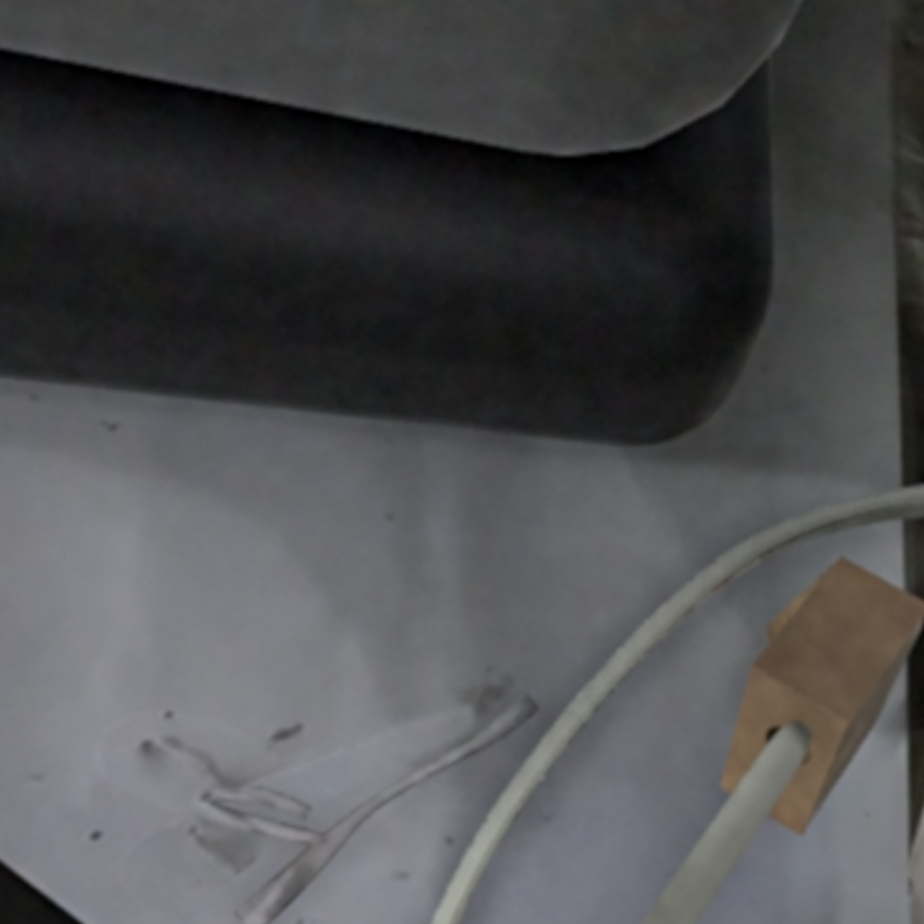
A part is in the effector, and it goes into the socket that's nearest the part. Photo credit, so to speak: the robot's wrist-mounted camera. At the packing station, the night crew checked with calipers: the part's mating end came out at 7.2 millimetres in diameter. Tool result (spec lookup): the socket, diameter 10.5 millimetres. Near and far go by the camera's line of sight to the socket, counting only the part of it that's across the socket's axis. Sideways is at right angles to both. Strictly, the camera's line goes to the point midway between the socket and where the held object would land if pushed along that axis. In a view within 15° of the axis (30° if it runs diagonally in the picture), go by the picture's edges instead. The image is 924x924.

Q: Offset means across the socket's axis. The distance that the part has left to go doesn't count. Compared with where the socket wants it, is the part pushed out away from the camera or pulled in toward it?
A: Pulled in
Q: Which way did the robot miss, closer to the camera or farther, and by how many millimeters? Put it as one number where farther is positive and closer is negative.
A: -8.8 mm
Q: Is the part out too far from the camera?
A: No
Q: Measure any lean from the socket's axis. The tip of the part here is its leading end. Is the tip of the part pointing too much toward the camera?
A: No
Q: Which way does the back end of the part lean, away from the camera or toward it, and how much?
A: Toward the camera, 10 degrees.
